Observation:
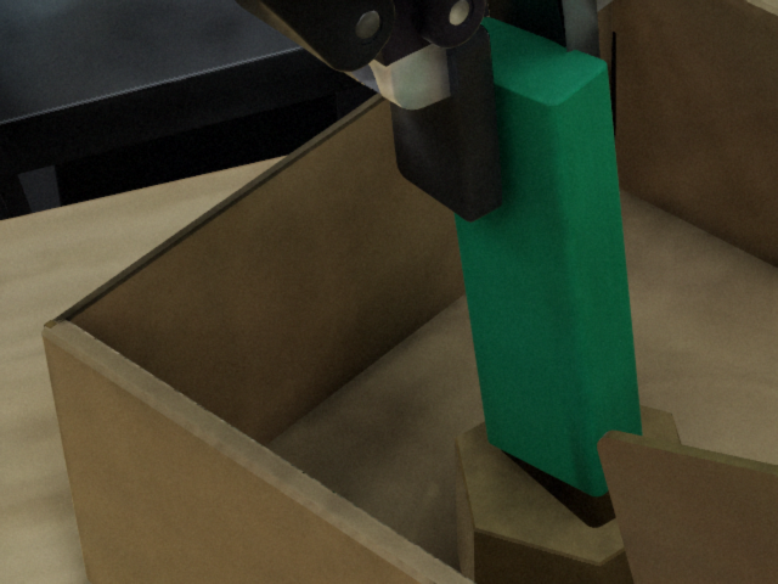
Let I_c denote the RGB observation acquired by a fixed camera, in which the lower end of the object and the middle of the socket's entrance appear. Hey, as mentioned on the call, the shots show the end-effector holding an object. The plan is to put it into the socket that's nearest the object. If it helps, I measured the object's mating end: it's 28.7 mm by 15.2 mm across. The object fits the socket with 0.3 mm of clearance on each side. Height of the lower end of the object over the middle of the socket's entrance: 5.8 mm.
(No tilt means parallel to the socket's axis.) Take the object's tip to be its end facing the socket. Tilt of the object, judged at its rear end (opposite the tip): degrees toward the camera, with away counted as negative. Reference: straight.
-2°

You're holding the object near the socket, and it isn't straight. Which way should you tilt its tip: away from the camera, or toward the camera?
away

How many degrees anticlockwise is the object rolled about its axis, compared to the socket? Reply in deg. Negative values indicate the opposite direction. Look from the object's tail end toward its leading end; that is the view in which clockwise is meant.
10

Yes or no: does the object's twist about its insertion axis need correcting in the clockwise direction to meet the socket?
Yes

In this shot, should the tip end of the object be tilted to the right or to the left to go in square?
It should be tilted to the left.

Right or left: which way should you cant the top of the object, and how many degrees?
Right, 6 degrees

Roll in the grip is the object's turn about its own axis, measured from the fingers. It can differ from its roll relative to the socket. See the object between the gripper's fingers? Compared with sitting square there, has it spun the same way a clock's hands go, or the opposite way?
It has spun the opposite way to a clock's hands, by 10°.

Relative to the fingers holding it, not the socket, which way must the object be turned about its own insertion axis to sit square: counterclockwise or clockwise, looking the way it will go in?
Clockwise
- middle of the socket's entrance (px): [575, 468]
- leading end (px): [565, 448]
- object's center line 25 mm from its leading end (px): [553, 349]
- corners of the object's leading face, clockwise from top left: [483, 441], [533, 397], [649, 454], [598, 501]
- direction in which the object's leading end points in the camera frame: [0.14, 0.77, 0.62]
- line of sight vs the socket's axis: 45°
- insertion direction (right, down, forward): [0.04, 0.75, 0.66]
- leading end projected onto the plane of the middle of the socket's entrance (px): [565, 469]
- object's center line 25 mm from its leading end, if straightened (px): [566, 352]
